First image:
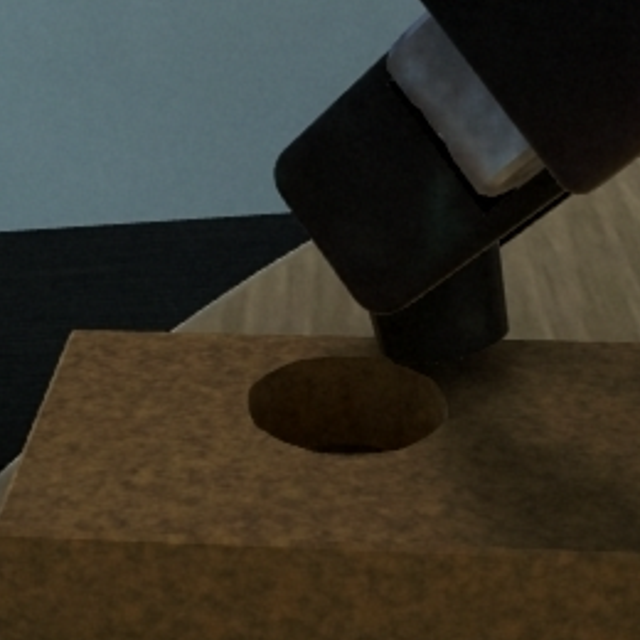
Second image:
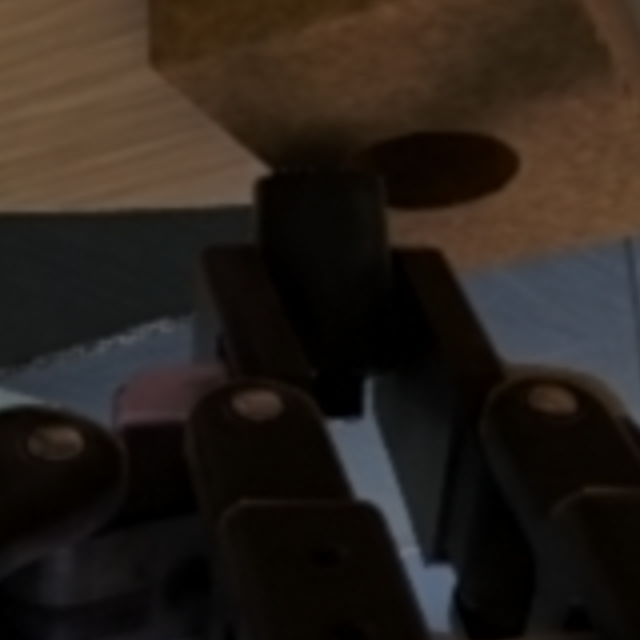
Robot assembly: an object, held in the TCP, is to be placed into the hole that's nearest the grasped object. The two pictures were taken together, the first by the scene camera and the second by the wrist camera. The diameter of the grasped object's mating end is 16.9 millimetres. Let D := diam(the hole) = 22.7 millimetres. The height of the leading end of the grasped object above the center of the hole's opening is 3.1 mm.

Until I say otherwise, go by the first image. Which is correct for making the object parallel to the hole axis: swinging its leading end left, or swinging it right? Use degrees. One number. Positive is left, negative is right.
12.7
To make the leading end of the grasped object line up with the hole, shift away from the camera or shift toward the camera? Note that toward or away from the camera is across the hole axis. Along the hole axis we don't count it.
toward
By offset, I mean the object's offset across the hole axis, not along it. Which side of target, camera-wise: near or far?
Far.
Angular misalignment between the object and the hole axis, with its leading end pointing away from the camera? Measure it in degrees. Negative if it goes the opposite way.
-7.2
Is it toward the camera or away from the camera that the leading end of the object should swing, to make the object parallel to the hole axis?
away
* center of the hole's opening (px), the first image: (346, 402)
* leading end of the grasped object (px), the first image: (444, 339)
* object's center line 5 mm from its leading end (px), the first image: (436, 299)
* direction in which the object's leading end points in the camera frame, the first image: [0.23, 0.94, 0.24]
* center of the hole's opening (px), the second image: (429, 172)
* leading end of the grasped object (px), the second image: (318, 180)
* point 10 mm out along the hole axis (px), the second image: (436, 247)
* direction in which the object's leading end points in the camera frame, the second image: [0.01, -0.99, 0.17]
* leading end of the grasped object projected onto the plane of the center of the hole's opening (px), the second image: (316, 156)
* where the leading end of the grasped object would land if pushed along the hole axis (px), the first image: (443, 362)
